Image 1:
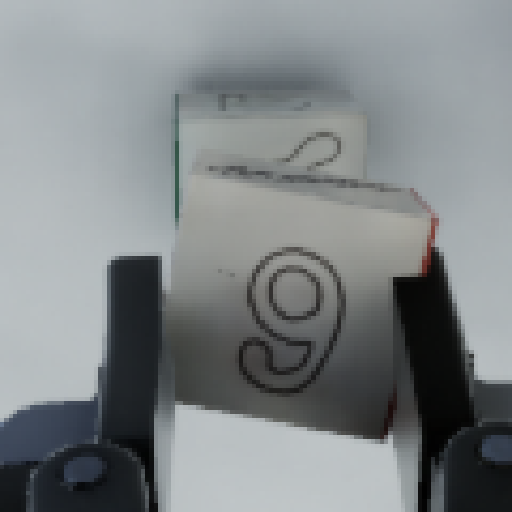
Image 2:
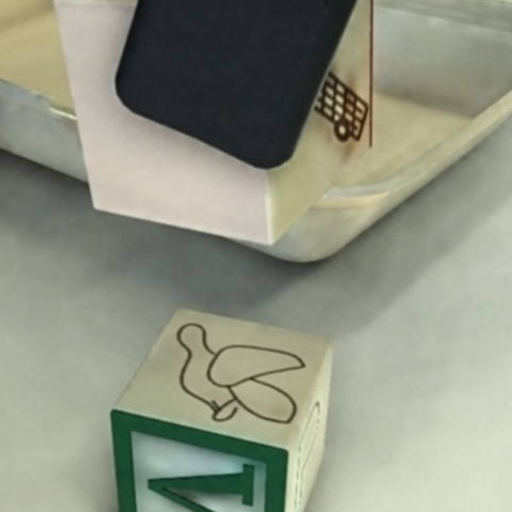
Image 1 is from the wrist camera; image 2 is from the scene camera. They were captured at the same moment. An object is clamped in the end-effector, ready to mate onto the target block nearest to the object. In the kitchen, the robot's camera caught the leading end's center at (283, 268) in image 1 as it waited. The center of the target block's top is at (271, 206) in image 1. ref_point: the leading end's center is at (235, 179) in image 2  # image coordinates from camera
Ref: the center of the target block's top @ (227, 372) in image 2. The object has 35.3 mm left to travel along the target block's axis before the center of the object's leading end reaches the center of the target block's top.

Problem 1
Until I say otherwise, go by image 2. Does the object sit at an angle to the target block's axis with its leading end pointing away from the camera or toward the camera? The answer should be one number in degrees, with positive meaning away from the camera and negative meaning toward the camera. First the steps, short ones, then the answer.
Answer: If it were straight, the object would be seen about 63° from end-on
It's seen about 64° from end-on
Its back end leans 64 - 63 = 1° away from the camera, so its leading end points toward the camera
Answer: -1

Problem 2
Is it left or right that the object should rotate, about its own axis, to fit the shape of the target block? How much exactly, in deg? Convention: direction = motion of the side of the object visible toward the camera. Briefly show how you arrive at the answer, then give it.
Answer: Across its leading end, its midline runs from (152, 165) to (326, 194)
Matched to the target block, that would run from (142, 174) to (334, 184)
So it's rolled about 12° left
Answer: 12° right

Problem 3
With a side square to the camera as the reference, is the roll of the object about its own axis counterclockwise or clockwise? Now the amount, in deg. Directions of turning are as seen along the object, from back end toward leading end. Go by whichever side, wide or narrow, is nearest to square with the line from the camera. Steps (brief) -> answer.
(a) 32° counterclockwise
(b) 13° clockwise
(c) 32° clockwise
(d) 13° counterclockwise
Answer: Across its leading end, its midline runs from (152, 165) to (326, 194)
Square to the camera, that would run from (135, 189) to (336, 168)
So it's rolled about 32° clockwise
Answer: c

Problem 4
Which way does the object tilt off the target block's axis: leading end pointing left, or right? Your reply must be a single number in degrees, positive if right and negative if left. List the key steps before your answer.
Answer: Leading end at (235, 179)
10 mm back along its center line: (228, 112)
If it were straight, that would be at (236, 112)
The difference has a component of 7.2 px left
At about 7.31 px/mm, that's 7.2 / 7.31 = 1.0 mm
Its back end leans asin(1.0 / 10) = 6° that way, so its leading end points right
Answer: 6
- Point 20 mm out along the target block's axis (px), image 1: (276, 236)
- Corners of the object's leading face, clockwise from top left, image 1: (195, 146), (413, 188), (368, 386), (156, 345)
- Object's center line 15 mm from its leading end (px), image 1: (287, 287)
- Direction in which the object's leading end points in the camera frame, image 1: [0.03, -0.20, 0.98]
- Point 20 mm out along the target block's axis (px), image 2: (228, 270)
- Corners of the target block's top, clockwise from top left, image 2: (176, 305), (337, 336), (288, 453), (107, 411)
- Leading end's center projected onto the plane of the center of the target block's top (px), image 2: (232, 372)
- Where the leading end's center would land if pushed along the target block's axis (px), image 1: (272, 210)

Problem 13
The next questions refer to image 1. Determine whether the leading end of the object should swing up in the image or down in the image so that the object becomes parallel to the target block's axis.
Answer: Up

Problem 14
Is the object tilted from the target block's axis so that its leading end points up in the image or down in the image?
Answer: Down
